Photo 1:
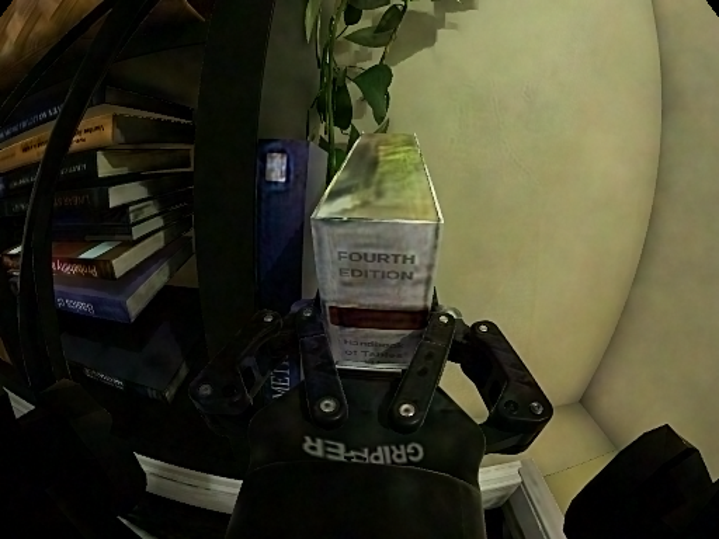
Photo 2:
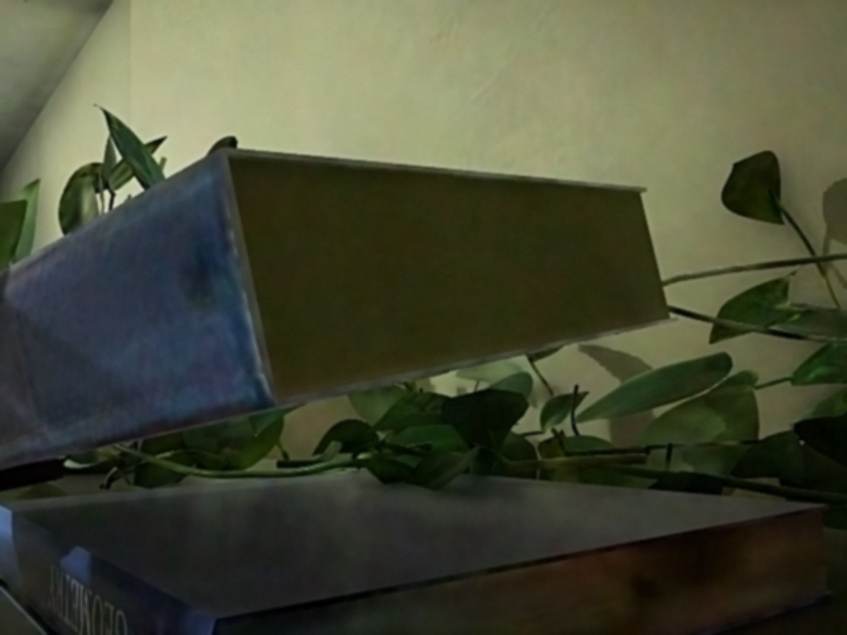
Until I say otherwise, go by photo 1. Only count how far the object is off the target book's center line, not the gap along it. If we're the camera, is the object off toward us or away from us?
toward us

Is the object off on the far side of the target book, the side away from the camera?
No

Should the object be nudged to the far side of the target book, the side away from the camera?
Yes

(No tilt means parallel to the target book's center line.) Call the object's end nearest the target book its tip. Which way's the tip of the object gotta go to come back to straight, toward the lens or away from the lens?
Toward
